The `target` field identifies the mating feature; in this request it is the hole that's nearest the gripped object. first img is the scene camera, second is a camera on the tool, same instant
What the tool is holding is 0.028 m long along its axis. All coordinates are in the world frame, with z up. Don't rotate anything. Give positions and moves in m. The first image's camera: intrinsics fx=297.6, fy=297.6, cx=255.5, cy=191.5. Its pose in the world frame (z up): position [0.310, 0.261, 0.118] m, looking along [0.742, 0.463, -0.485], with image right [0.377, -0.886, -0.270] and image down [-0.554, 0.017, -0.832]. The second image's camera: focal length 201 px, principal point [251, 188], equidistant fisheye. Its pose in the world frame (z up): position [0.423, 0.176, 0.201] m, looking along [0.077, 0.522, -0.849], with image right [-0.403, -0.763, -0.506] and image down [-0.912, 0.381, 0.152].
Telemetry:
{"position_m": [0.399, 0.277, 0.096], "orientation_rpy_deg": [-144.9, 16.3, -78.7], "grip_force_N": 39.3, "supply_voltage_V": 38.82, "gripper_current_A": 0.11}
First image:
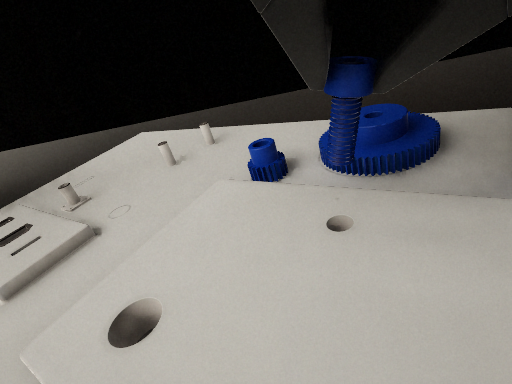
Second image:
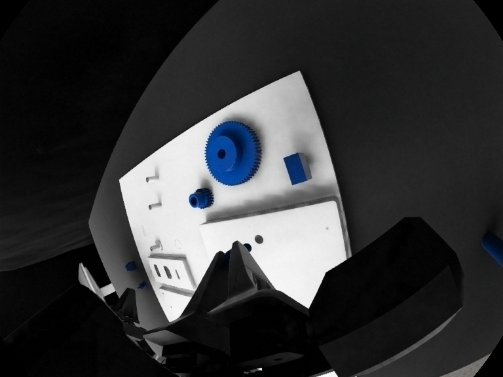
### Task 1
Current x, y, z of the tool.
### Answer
[0.399, 0.277, 0.096]
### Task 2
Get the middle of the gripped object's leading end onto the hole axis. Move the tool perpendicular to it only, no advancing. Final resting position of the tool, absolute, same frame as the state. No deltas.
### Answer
[0.398, 0.280, 0.096]
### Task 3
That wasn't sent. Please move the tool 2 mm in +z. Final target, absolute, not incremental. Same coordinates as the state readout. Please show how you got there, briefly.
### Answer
Now at [0.399, 0.277, 0.096]
Move by [0.000, 0.000, 0.002]
x: 0.399 + 0.000 = 0.399
y: 0.277 + 0.000 = 0.277
z: 0.096 + 0.002 = 0.098
Answer: [0.399, 0.277, 0.098]
